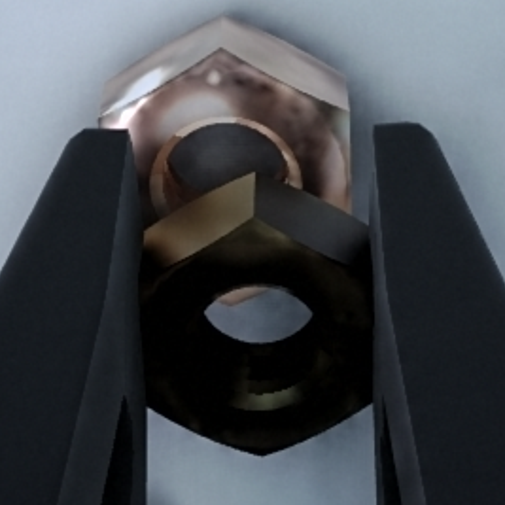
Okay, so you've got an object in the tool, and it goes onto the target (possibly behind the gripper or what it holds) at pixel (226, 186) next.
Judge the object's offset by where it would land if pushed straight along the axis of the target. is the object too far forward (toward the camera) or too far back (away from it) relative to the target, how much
too far back, 6 mm
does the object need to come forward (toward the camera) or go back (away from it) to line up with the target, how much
forward, 6 mm
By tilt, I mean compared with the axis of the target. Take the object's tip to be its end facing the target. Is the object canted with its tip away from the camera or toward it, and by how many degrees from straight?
Tip toward the camera, 3°
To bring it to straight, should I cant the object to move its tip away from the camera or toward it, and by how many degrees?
Tip away from the camera, 3°
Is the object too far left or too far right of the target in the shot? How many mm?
Right, 2 mm
